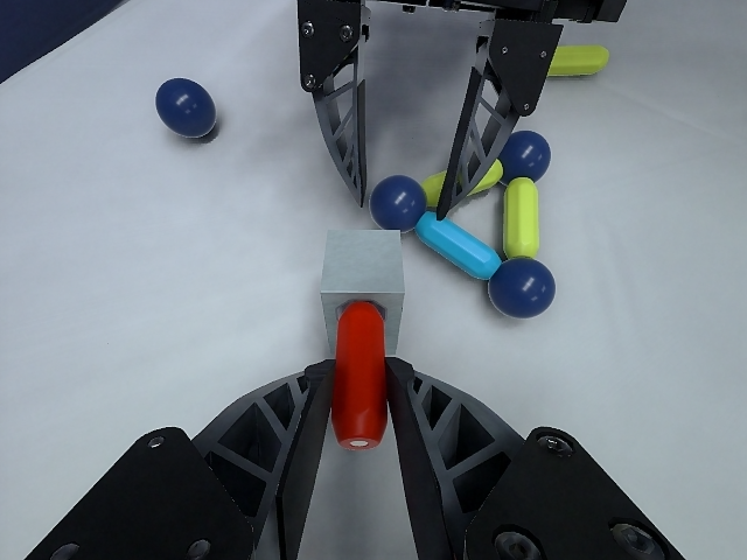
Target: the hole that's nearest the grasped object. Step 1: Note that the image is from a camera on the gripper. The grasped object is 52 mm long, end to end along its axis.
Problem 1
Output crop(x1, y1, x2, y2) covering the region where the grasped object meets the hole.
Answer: crop(240, 260, 510, 530)
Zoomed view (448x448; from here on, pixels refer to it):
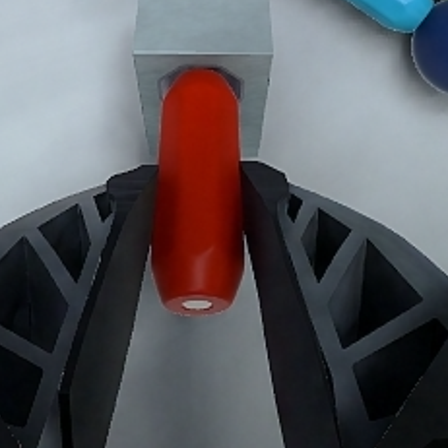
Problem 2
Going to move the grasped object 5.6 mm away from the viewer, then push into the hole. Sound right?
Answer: No. Swing the grasped object's back end 3° away from the viewer, pivoting on its leading end. Then make that move, and guide it straight in.
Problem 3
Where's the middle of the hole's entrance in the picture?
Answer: (201, 90)
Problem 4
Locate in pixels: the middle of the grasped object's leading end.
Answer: (200, 84)
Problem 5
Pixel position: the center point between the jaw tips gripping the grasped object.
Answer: (199, 199)
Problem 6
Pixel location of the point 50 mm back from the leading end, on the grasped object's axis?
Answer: (197, 294)
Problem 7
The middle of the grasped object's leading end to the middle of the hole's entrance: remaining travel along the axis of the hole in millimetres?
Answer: 1.9 mm
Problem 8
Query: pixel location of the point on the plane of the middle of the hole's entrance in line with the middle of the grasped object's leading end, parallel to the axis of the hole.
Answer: (200, 78)
